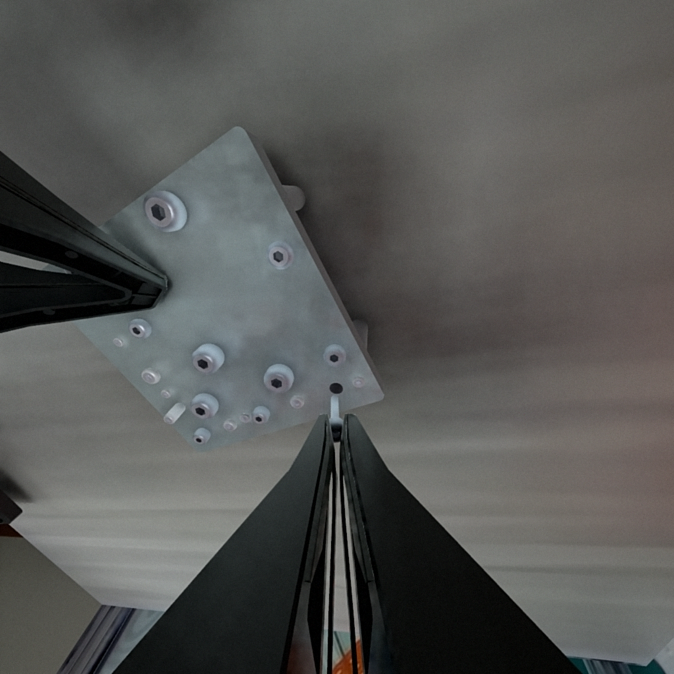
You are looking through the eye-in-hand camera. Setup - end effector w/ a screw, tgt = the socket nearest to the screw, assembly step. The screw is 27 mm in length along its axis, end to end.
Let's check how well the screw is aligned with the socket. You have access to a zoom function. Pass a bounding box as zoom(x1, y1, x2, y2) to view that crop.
zoom(270, 350, 390, 470)
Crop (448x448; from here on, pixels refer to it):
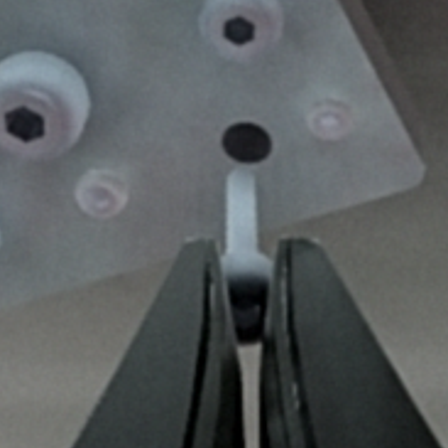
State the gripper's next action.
Swing the screw's back end 6° left and 14° to the far side, pivoting on its leading end. Shift the screw 2.8 mm to the near side. Then guide it straight in.
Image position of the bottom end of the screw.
(240, 178)
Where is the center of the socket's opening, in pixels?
(246, 143)
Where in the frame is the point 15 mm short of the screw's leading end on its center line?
(242, 244)
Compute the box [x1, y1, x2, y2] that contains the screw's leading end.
[226, 165, 254, 190]
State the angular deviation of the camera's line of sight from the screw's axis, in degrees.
27
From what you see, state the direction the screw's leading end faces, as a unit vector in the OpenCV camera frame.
[-0.02, -0.25, 0.97]
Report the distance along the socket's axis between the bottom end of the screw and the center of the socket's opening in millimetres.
3.2 mm
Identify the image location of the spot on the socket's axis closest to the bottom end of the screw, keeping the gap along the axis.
(243, 160)
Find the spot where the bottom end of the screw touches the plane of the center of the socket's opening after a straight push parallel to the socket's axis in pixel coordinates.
(243, 160)
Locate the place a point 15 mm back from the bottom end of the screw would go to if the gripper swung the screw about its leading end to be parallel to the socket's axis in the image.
(222, 270)
